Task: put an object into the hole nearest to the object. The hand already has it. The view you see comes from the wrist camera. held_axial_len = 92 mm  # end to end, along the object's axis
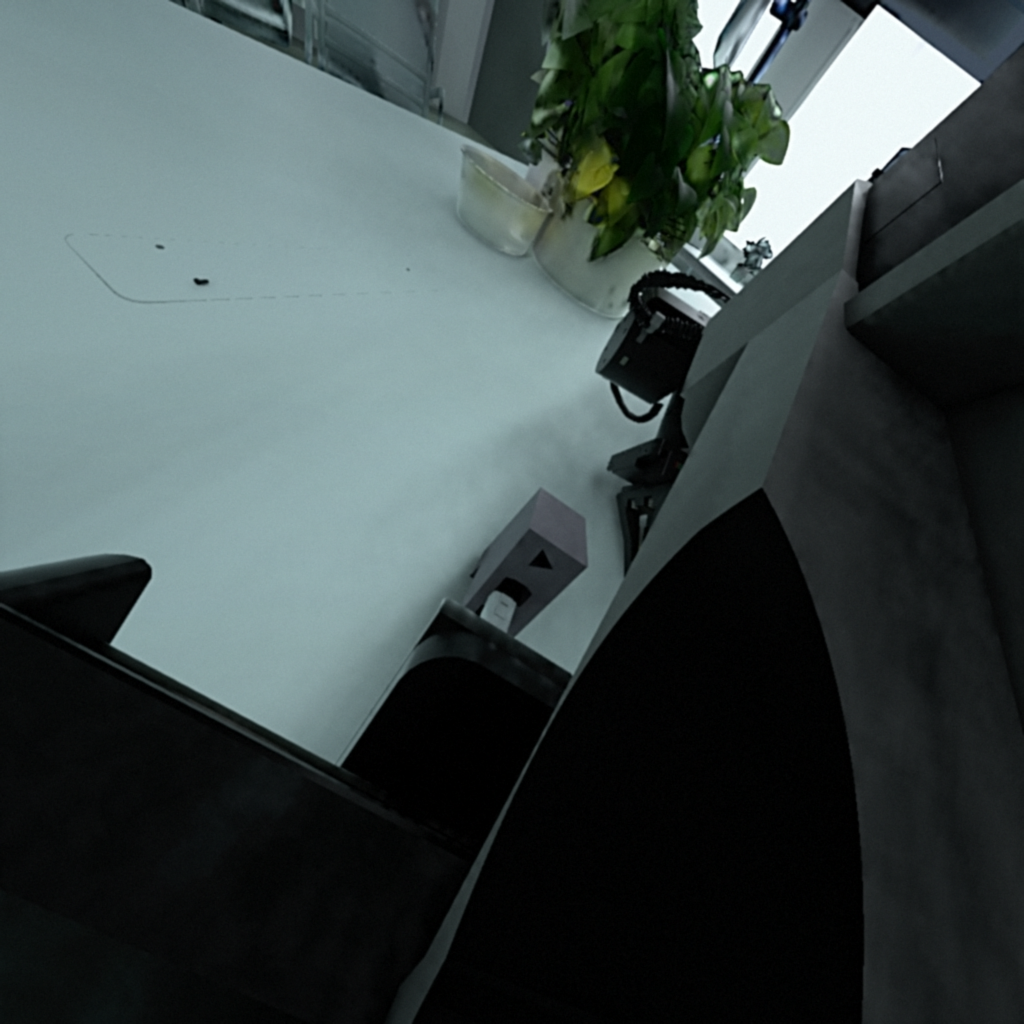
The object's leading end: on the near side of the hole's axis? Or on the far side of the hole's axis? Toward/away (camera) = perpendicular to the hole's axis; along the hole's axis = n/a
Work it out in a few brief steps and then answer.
Leading end at (502, 600), hole at (513, 591)
Gap along the axis ≈ 3.6 mm
Pushed straight in, it lands at (504, 594)
Its miss has a component of 5.2 px to the far side
Scale that way ≈ 1.82 px/mm
Offset = 5.2 / 1.82 = 2.9 mm
Answer: Far side
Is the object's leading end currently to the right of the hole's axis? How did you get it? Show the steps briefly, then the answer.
Leading end at (502, 600), hole at (513, 591)
Gap along the axis ≈ 3.6 mm
Pushed straight in, it lands at (504, 594)
Its miss has a component of 7.9 px left
Scale that way ≈ 2.37 px/mm
Offset = 7.9 / 2.37 = 3.3 mm
Answer: No
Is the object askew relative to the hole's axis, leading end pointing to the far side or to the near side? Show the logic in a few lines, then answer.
If it were straight, the object would be seen about 43° from end-on
It's seen about 56° from end-on
Its back end leans 56 - 43 = 13° to the far side, so its leading end points to the near side
Answer: Near side
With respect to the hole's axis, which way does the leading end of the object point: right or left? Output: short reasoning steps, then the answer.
Leading end at (502, 600)
10 mm back along its center line: (494, 620)
If it were straight, that would be at (497, 617)
The difference has a component of 1.6 px left
At about 2.58 px/mm, that's 1.6 / 2.58 = 0.6 mm
Its back end leans asin(0.6 / 10) = 3° that way, so its leading end points right
Answer: Right
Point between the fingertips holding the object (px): (487, 642)
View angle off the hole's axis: 41°
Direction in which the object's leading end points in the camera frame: [0.29, -0.58, 0.76]
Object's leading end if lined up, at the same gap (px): (512, 597)
